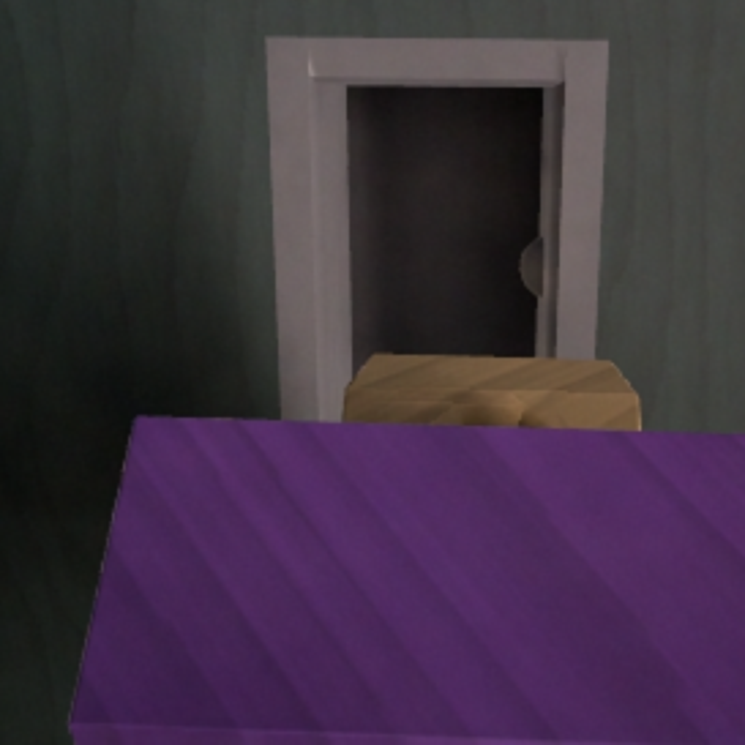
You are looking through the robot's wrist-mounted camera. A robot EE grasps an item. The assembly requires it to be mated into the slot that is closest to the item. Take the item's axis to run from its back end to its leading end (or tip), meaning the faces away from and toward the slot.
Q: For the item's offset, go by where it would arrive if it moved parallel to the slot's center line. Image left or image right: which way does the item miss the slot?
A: Image right
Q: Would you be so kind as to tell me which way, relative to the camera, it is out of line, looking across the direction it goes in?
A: Away from the camera
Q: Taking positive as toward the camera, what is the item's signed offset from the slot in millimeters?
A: -2.4 mm
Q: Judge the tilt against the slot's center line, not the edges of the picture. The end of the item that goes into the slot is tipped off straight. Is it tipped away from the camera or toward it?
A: toward
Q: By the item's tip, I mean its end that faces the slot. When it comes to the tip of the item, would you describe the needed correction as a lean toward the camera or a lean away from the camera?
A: Away
